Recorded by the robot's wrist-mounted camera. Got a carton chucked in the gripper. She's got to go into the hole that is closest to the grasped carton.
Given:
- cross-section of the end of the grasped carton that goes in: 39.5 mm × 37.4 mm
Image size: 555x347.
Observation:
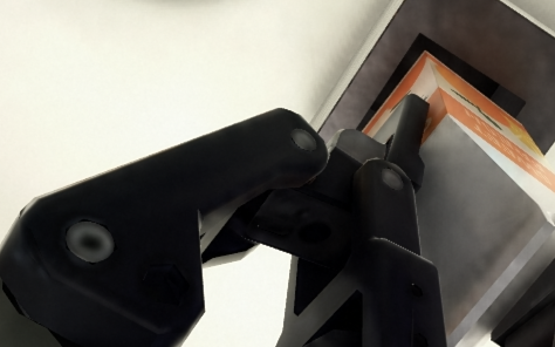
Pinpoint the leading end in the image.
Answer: (437, 133)
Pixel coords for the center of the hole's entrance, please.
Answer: (439, 117)
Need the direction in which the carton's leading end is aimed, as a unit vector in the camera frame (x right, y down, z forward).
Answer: [-0.06, -0.22, 0.97]
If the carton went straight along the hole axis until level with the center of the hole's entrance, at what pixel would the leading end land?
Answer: (436, 128)
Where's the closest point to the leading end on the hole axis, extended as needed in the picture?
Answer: (440, 122)
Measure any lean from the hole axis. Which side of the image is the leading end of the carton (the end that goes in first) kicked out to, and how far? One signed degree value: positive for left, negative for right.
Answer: 2°
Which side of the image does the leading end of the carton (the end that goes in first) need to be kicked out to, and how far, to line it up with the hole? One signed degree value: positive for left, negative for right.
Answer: -2°
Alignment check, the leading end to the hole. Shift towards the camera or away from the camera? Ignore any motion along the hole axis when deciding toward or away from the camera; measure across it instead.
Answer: towards
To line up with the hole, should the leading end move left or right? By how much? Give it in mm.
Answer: right, 1.6 mm
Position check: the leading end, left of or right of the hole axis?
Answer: left
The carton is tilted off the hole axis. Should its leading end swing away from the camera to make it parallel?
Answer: no
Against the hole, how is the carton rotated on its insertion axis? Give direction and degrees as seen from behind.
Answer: Clockwise 5°
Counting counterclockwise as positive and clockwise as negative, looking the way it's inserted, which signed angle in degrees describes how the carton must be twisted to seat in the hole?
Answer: 5°
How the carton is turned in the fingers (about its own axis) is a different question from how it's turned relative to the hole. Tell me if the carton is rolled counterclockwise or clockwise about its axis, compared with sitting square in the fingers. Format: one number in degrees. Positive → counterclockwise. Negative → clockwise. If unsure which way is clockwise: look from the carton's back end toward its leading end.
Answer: -1
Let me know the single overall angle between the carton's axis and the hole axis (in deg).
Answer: 2 degrees
